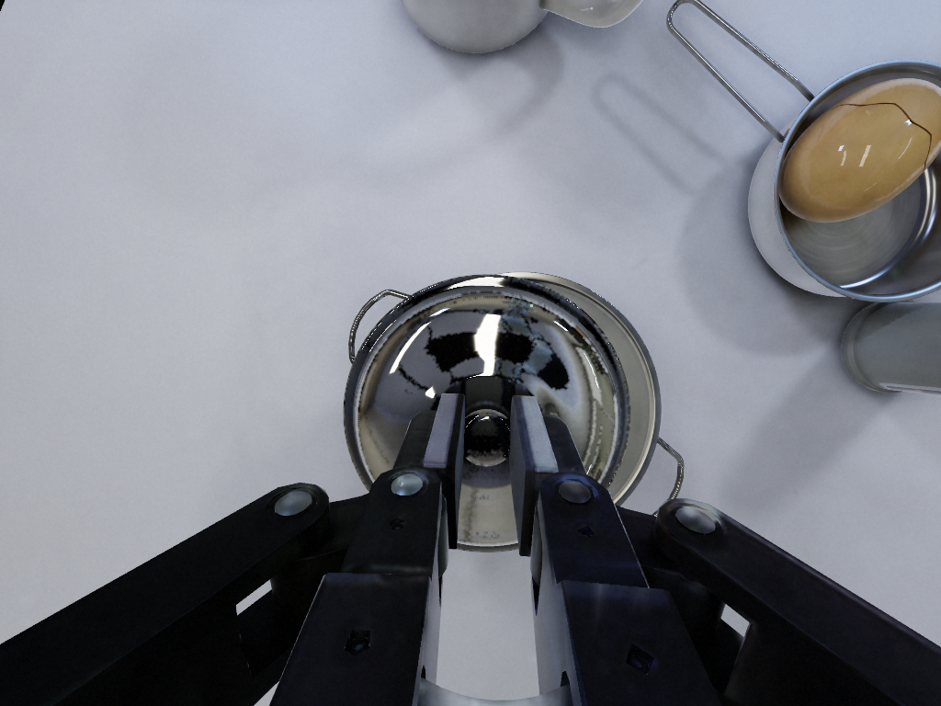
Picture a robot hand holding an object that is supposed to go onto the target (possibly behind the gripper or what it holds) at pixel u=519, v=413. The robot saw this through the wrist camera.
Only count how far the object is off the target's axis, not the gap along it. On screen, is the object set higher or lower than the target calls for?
lower
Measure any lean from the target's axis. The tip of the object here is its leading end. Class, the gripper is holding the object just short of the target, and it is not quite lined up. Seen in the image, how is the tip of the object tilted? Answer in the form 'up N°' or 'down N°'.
up 3°
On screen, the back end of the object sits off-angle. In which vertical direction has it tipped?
Down
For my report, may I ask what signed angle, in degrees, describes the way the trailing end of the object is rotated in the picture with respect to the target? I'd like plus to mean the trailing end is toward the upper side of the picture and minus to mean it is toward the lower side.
-3°
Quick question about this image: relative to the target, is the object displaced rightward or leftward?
It's displaced leftward.
